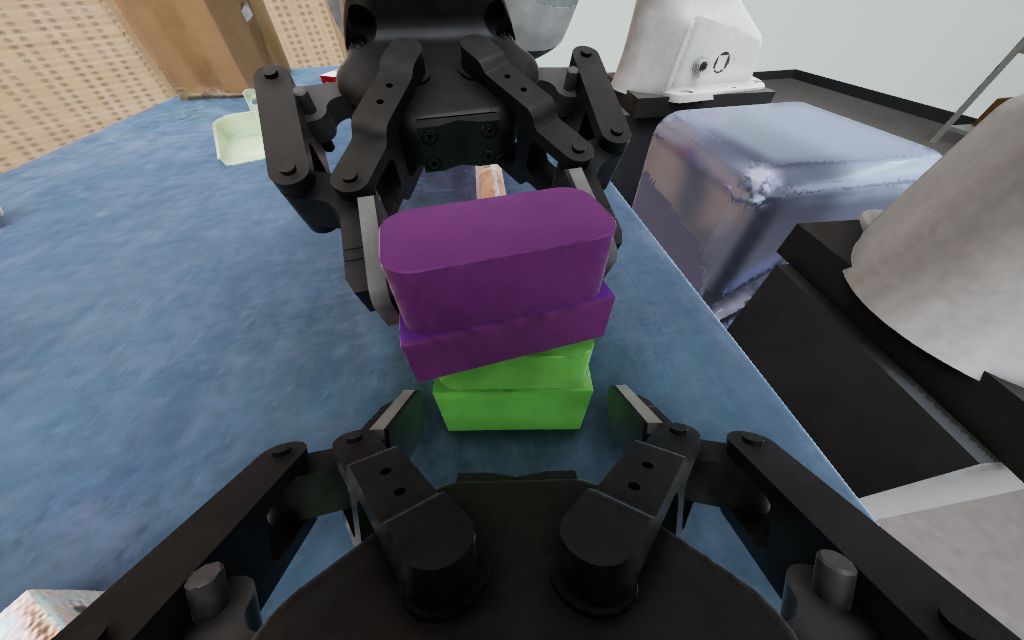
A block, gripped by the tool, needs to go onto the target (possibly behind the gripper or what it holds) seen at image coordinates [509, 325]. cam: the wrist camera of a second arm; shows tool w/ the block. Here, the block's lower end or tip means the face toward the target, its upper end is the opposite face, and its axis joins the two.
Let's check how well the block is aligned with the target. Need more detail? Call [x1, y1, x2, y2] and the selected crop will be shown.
[360, 140, 650, 430]
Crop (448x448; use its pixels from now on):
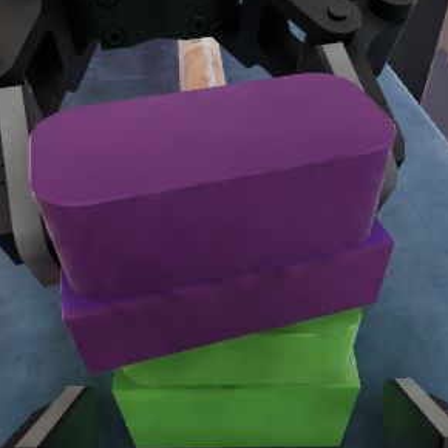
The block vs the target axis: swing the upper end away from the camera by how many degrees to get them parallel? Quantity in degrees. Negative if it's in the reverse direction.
-1
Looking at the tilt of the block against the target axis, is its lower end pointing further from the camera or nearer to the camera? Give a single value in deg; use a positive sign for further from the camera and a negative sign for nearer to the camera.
-1
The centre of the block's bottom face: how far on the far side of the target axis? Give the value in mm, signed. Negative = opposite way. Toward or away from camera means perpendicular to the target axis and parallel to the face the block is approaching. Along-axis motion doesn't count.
-2.0
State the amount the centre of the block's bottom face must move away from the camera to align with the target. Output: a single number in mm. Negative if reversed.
2.0
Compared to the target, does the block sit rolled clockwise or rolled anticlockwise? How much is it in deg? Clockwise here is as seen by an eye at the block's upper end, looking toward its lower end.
16° anticlockwise
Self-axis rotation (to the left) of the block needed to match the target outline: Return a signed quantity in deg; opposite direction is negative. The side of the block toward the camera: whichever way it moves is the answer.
16
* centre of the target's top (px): [231, 286]
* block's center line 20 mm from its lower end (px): [219, 220]
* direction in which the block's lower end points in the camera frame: [0.02, 0.68, 0.73]
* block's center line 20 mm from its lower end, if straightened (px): [218, 222]
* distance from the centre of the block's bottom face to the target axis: 2.9 mm
